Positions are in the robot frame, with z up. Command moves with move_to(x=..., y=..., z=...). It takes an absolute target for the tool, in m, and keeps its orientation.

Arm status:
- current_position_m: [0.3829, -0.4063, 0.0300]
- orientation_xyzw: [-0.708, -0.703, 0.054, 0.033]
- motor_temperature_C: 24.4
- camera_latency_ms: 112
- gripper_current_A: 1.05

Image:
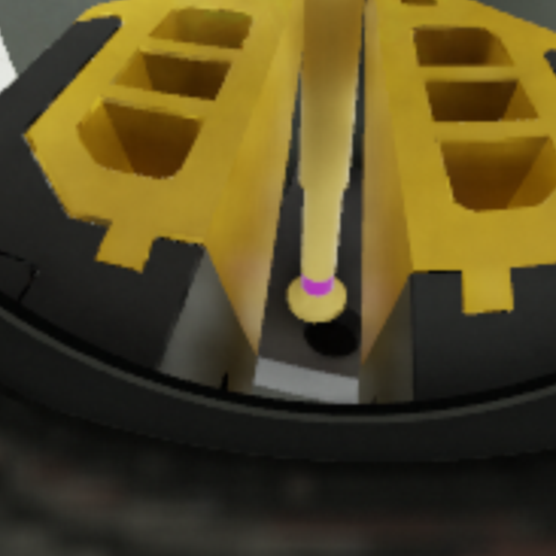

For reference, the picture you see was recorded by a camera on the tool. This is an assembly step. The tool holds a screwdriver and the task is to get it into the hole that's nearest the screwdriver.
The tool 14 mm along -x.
move_to(x=0.3689, y=-0.4063, z=0.0300)
